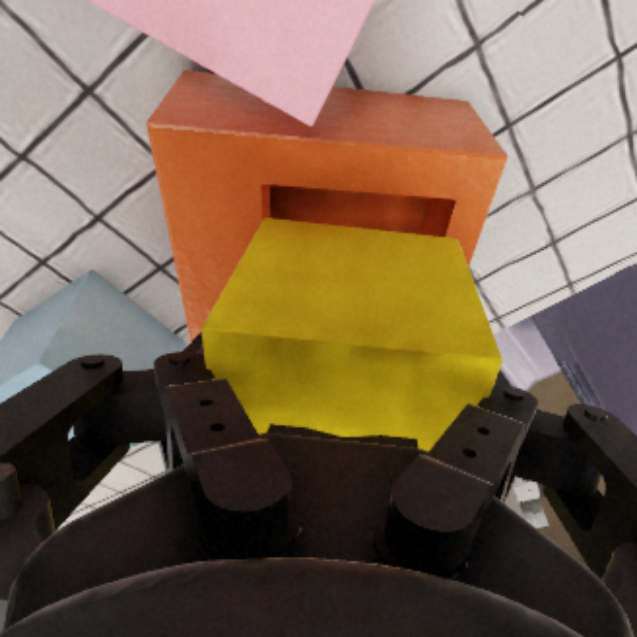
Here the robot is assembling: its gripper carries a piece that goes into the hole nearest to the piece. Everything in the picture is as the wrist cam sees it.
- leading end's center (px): [352, 309]
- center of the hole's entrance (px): [350, 271]
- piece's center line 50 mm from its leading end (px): [345, 393]
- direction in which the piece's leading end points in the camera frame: [0.04, -0.59, 0.81]
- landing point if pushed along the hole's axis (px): [350, 285]
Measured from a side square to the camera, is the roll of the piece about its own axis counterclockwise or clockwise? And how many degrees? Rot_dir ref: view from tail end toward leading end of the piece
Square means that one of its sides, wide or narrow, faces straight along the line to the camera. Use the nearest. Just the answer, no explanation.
clockwise, 1.0°
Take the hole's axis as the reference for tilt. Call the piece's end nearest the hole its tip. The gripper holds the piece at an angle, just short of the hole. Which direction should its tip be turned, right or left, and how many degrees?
Left, 5.4 degrees
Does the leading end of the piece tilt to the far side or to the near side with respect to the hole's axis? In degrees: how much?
far side, 9.5°
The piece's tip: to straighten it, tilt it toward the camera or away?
Toward, by 9.5°.
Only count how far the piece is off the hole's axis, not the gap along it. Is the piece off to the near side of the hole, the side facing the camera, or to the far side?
far
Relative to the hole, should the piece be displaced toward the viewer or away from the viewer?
Toward the viewer
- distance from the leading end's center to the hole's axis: 7.6 mm
